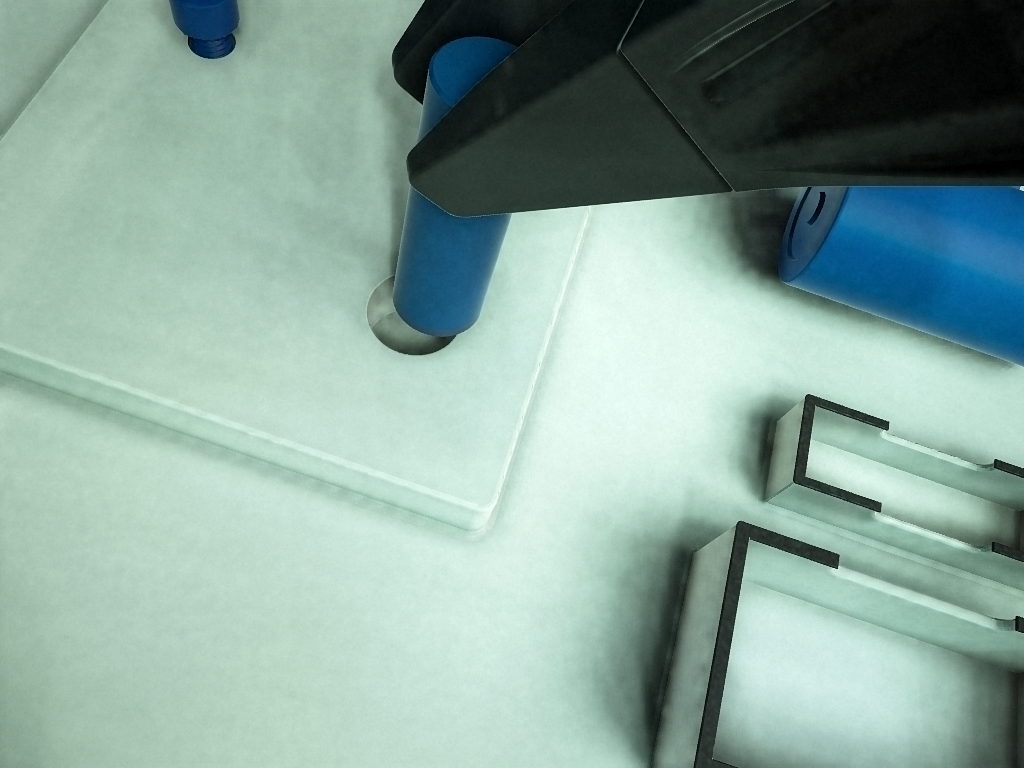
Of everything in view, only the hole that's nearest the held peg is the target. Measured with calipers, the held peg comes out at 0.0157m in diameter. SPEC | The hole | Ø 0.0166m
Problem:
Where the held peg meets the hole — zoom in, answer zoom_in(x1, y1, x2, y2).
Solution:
zoom_in(310, 180, 530, 400)
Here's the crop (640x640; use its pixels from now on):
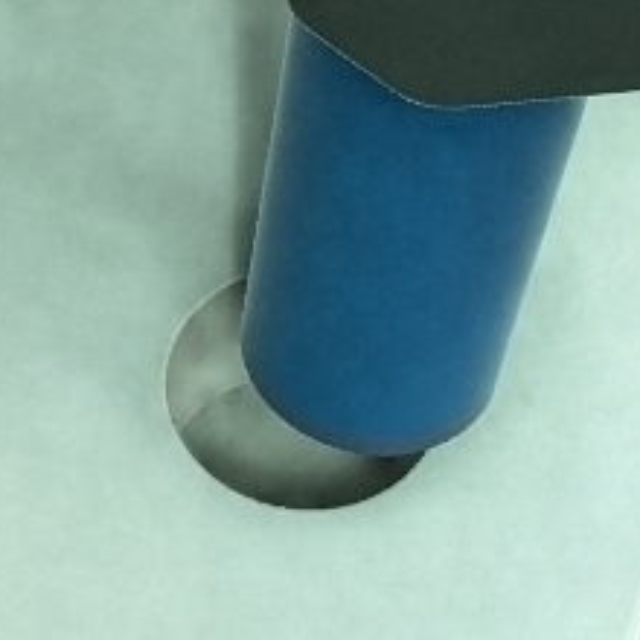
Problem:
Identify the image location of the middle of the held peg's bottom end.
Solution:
(370, 350)
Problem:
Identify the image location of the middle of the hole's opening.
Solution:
(305, 385)
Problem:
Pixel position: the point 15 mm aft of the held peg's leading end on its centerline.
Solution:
(408, 192)
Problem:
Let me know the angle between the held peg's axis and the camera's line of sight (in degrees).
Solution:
36.4
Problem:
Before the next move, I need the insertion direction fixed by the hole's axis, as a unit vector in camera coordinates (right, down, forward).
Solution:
[-0.16, 0.42, 0.89]
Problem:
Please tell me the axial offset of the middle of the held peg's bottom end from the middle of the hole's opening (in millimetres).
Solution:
4
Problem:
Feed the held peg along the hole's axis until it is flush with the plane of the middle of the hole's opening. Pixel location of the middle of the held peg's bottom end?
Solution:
(364, 386)
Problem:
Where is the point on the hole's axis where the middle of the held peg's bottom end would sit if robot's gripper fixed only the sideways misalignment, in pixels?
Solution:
(310, 349)
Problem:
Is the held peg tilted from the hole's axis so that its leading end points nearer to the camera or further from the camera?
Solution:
Nearer
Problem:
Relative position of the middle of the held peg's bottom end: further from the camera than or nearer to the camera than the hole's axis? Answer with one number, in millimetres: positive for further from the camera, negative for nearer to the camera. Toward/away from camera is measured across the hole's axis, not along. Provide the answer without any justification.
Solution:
1
